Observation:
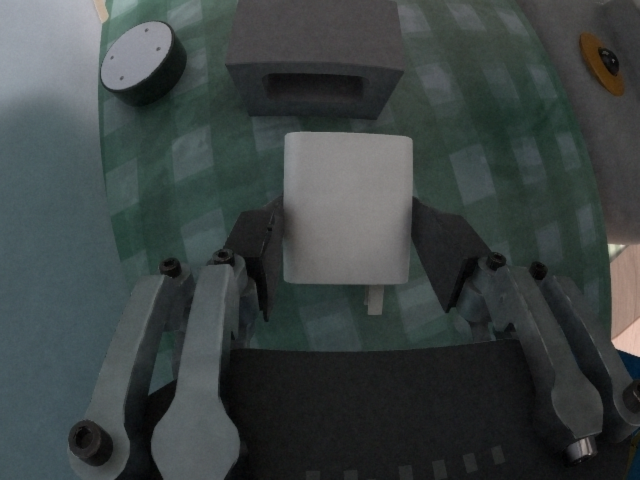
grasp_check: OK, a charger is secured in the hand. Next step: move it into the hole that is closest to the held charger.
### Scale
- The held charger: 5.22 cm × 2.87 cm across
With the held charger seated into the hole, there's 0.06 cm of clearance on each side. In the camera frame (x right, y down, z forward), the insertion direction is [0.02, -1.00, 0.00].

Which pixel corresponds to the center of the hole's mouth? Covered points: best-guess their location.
(315, 88)
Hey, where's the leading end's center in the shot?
(347, 140)
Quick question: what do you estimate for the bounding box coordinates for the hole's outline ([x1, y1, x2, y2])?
[259, 73, 372, 104]
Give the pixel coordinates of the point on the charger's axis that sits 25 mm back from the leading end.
(347, 197)
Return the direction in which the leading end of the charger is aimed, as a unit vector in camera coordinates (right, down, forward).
[0.01, -0.99, -0.13]
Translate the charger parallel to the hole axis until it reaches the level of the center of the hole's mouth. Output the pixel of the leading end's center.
(347, 73)
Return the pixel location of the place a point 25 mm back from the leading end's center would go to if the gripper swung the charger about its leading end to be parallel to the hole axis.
(347, 196)
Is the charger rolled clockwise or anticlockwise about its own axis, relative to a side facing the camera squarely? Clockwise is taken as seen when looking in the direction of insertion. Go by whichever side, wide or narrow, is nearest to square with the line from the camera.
Clockwise
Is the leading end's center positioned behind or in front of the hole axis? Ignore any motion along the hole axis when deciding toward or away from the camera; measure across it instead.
In front
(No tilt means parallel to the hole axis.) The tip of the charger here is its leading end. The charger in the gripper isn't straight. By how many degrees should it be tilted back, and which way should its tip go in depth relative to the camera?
7°, tip away from the camera
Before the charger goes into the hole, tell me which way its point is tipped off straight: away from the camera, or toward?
Toward
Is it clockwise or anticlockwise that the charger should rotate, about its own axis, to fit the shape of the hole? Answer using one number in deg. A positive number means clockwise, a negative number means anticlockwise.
2
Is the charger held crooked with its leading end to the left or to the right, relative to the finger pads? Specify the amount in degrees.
0°
